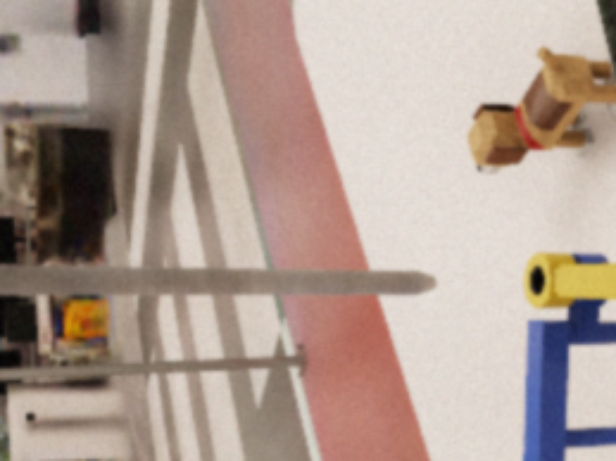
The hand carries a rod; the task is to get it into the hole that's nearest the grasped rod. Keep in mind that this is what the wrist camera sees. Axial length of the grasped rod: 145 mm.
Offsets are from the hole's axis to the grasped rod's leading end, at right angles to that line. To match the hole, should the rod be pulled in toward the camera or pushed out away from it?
Pulled in
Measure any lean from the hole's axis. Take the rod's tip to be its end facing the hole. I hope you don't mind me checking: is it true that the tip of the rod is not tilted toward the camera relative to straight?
Yes
